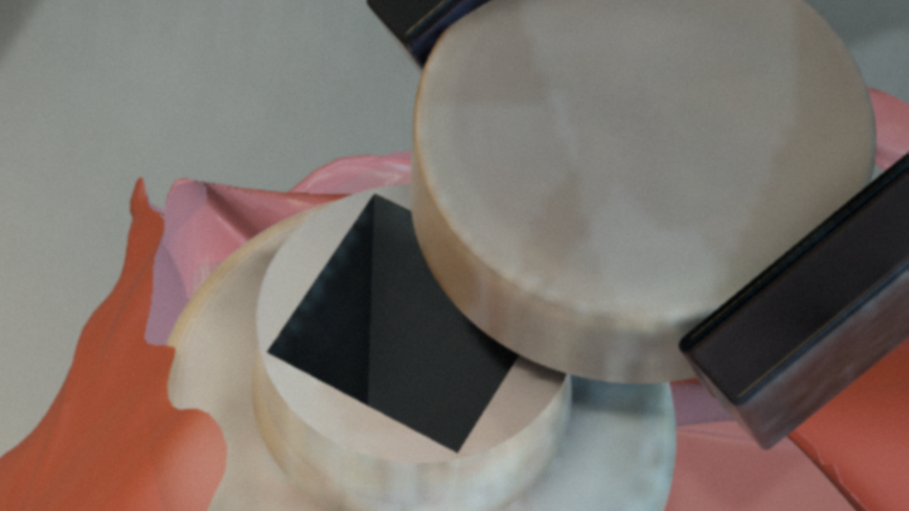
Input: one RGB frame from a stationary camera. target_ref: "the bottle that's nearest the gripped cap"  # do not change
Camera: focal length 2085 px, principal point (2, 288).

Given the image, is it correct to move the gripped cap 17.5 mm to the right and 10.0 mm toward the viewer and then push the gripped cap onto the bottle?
No. That move goes the wrong way. Move the gripped cap 17.5 mm to the left and 10.0 mm toward the viewer. Then guide it straight on.
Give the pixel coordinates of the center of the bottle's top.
(414, 318)
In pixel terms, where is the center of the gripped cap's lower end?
(624, 192)
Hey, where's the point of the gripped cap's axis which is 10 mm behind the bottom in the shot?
(637, 136)
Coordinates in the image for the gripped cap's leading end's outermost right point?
(847, 221)
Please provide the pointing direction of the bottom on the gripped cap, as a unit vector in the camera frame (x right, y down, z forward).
[0.15, 0.46, 0.87]
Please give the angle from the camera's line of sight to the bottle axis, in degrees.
28
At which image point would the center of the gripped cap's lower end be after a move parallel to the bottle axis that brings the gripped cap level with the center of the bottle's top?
(609, 256)
